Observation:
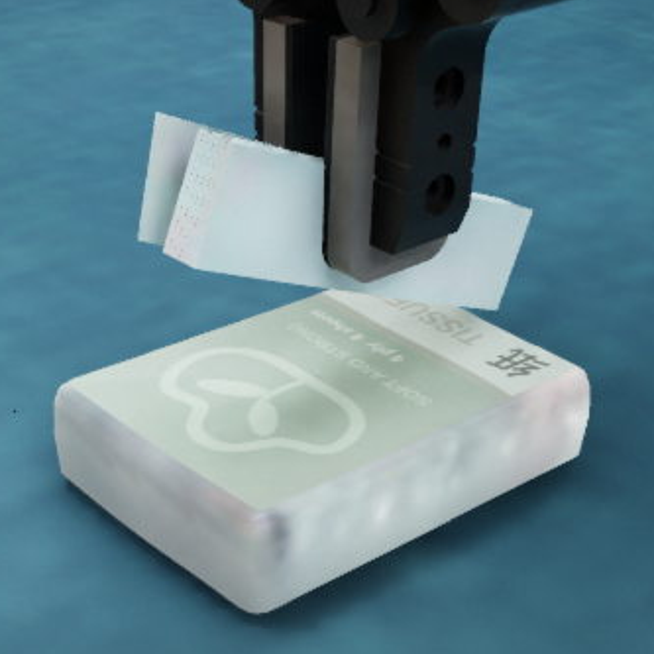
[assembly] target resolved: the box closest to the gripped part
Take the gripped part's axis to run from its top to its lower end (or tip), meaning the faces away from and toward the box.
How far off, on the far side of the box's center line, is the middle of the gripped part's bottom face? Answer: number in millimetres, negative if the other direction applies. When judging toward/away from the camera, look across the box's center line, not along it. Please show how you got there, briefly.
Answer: Lower end at x=340, y=282, box at x=327, y=370
Gap along the axis ≈ 15.6 mm
Pushed straight on, it lands at x=336, y=365
Its miss has a component of 5.0 px farther from the camera
Scale that way ≈ 2.8 px/mm
Offset = 5.0 / 2.8 = 1.8 mm
Answer: 1.8

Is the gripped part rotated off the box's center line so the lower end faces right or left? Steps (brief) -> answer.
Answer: Lower end at x=340, y=282
10 mm back along its center line: x=359, y=223
If it were straight, that would be at x=343, y=225
The difference has a component of 15.9 px right
At about 6.22 px/mm, that's 15.9 / 6.22 = 2.6 mm
Its top leans asin(2.6 / 10) = 15° that way, so its lower end points left
Answer: left

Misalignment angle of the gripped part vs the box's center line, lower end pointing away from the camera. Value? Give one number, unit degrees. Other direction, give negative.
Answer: -16
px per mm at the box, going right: 5.9
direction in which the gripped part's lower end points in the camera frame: [-0.28, 0.93, 0.25]
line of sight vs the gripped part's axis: 82°
